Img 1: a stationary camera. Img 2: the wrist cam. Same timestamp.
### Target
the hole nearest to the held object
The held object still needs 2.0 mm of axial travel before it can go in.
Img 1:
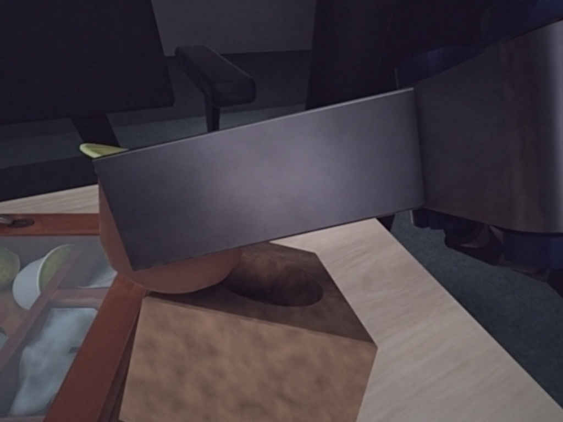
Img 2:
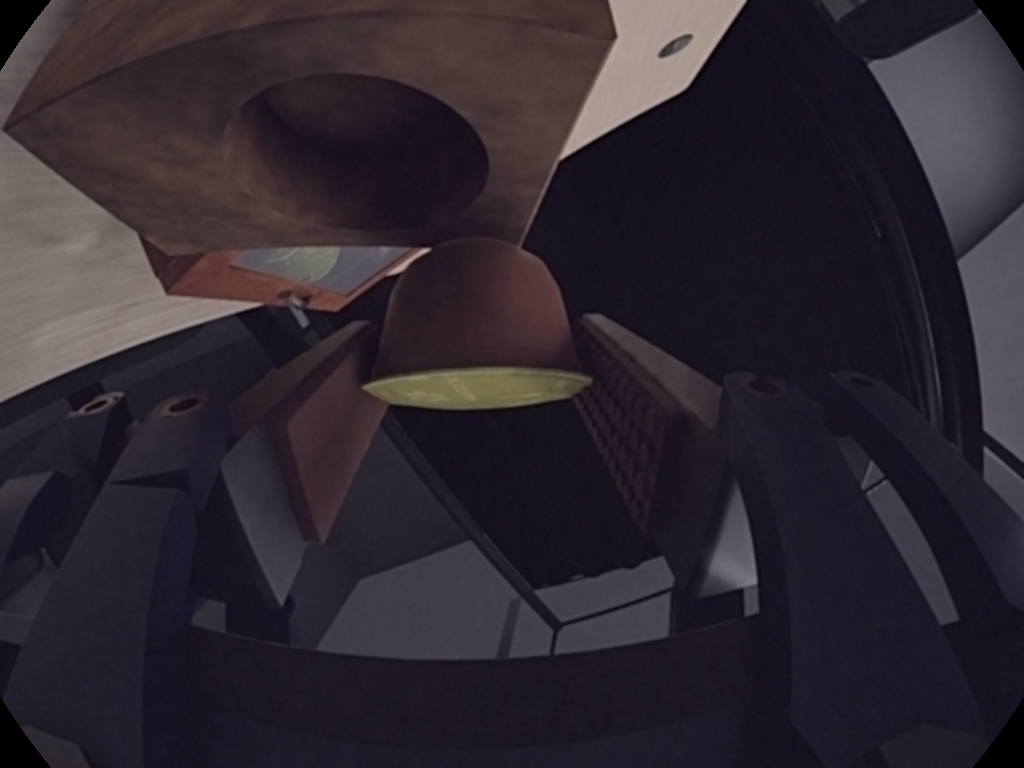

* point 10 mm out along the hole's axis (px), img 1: (272, 254)
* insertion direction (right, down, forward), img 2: [0.02, -0.99, 0.10]
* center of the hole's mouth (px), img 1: (267, 276)
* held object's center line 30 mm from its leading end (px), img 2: (477, 376)
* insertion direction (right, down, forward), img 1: [-0.24, 0.97, 0.09]

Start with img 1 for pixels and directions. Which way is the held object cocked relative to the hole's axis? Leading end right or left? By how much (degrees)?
left, 3 degrees

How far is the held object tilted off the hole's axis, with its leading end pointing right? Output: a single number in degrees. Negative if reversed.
-3

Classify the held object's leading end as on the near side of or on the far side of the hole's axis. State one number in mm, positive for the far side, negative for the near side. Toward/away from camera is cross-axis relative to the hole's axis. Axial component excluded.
-21
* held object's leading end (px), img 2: (474, 255)
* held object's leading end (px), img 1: (169, 276)
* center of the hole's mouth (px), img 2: (352, 171)
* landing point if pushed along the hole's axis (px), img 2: (475, 248)
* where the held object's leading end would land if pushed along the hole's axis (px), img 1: (167, 282)

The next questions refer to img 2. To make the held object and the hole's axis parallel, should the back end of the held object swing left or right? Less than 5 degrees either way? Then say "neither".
neither
